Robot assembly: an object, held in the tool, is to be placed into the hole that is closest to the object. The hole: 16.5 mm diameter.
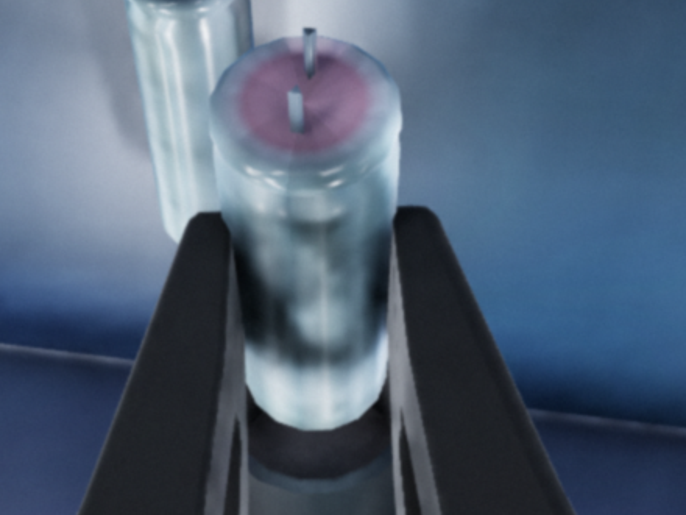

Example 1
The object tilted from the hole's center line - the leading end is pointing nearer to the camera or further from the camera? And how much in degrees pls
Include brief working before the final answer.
If it were straight, the object would be seen about 35° from end-on
It's seen about 27° from end-on
Its tail end leans 35 - 27 = 8° nearer to the camera, so its leading end points further from the camera
Answer: 8° further
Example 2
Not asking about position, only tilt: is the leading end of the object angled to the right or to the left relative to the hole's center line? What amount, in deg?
1° left
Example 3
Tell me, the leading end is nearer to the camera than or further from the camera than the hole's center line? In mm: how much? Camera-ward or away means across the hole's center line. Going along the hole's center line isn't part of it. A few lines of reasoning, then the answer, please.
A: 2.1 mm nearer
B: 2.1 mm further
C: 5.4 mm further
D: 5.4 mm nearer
Leading end at (315, 370), hole at (315, 403)
Gap along the axis ≈ 2.6 mm
Pushed straight in, it lands at (316, 385)
Its miss has a component of 18.6 px further from the camera
Scale that way ≈ 8.67 px/mm
Offset = 18.6 / 8.67 = 2.1 mm
Answer: B
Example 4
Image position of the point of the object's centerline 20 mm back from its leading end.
(310, 258)
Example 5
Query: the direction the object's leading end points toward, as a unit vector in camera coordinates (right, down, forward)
[0.06, 0.54, 0.84]
